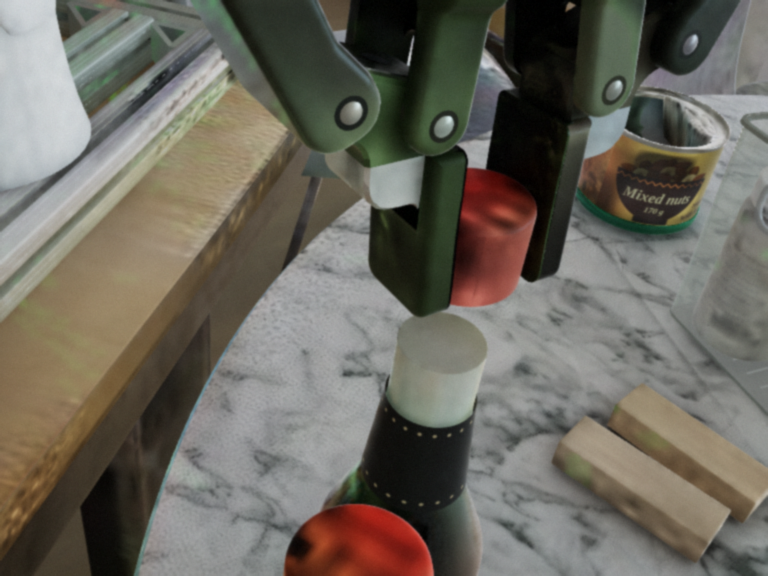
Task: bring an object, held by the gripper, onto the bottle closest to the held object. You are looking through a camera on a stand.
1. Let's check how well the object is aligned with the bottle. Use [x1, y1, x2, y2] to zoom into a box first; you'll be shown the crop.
[320, 180, 590, 450]
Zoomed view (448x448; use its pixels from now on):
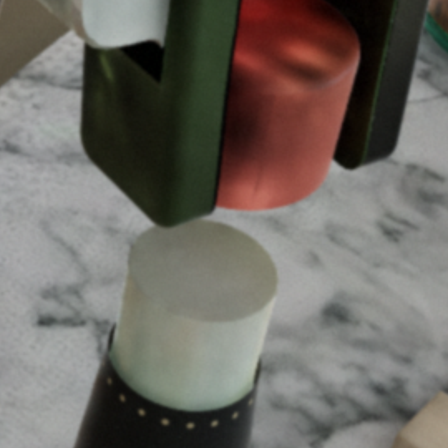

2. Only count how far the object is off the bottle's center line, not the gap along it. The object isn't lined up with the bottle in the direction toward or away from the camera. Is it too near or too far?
Too far

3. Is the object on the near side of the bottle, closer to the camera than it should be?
No

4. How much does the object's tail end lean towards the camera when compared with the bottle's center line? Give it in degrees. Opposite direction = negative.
+1

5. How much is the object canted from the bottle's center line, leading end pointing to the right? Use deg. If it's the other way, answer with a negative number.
+2

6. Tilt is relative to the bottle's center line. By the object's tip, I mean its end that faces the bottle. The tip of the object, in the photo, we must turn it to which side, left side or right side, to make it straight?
left
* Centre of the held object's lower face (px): [235, 149]
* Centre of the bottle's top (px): [203, 267]
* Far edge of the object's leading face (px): [247, 94]
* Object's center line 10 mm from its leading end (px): [246, 87]
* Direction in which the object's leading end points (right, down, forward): [-0.08, 0.77, 0.64]
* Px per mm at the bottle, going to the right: 7.2
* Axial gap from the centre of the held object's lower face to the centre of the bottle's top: 20.0 mm
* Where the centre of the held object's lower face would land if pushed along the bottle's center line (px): [209, 261]
